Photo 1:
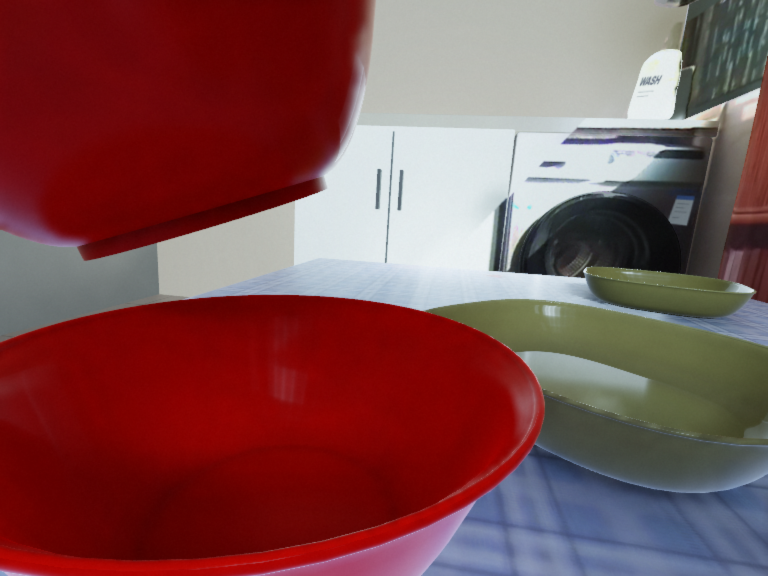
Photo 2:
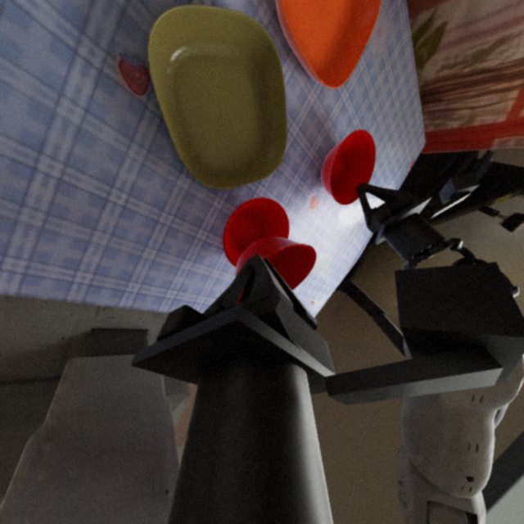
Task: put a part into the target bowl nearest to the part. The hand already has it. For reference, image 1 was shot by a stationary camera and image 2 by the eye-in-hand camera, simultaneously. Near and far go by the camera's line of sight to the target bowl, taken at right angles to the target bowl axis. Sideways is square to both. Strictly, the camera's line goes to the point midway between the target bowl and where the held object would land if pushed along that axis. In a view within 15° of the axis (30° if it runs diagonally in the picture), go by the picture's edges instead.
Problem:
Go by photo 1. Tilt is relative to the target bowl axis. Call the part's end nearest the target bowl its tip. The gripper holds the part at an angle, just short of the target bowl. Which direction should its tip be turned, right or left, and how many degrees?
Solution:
Left, 20 degrees
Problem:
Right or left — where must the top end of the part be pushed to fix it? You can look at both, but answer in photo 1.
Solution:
It must be pushed to the right.
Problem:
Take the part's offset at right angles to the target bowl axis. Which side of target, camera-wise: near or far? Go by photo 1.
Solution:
Far.
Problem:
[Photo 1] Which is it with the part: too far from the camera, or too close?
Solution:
Too far from the camera, 14.8 mm.
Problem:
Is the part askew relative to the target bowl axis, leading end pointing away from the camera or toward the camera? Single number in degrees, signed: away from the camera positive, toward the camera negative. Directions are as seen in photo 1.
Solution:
2
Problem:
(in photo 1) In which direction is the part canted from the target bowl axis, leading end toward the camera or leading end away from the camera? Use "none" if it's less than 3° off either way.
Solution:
none
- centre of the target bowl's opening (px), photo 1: x=277, y=347
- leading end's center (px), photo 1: x=217, y=219
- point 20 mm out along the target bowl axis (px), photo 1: x=278, y=258
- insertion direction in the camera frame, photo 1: [-0.06, 0.98, 0.18]
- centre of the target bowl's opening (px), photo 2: x=259, y=237
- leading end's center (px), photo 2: x=259, y=253
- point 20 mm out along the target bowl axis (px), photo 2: x=266, y=242
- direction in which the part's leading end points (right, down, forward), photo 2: [-0.47, -0.69, 0.55]
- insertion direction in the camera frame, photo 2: [-0.52, -0.41, 0.75]
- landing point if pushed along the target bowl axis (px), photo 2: x=249, y=246
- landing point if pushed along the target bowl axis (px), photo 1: x=219, y=330
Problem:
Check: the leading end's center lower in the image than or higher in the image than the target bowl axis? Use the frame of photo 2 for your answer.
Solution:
lower
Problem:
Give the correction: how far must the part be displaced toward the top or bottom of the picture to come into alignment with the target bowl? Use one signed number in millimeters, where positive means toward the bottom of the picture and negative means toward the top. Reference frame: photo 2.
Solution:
-18.9 mm
